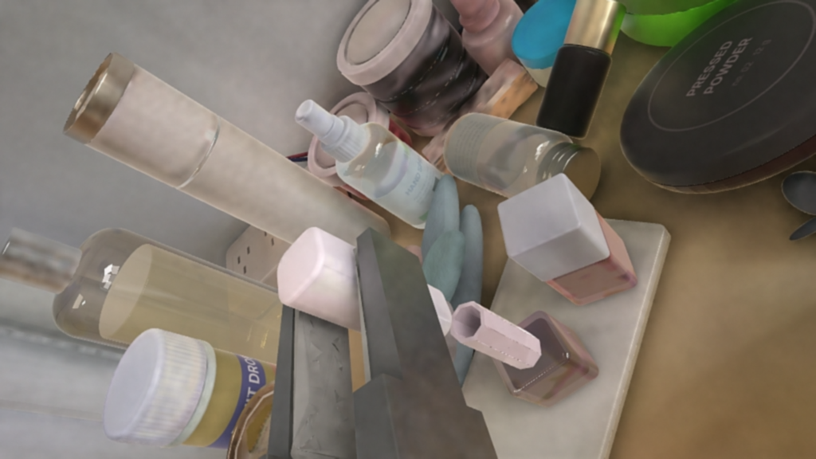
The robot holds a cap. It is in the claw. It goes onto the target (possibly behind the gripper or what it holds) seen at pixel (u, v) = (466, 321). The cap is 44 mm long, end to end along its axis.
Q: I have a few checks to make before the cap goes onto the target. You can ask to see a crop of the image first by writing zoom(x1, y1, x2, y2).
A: zoom(280, 140, 580, 440)
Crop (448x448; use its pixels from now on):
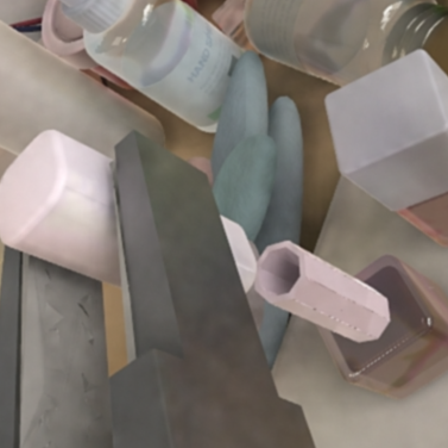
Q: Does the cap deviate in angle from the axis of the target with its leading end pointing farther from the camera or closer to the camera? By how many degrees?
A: closer, 5°
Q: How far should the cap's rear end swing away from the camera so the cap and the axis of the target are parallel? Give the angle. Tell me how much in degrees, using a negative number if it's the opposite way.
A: -5
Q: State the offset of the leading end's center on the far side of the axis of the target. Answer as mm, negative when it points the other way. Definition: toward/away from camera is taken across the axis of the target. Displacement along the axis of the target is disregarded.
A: -8.8
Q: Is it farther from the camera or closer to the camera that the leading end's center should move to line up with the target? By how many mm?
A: farther, 8.8 mm
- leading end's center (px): (220, 270)
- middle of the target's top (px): (279, 271)
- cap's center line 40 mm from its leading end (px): (44, 192)
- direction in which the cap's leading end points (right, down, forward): [0.69, 0.41, 0.59]
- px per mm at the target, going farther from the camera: 3.6
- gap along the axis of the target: 27.6 mm
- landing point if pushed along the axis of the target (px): (300, 307)
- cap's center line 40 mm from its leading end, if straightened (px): (55, 195)
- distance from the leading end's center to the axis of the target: 10.1 mm
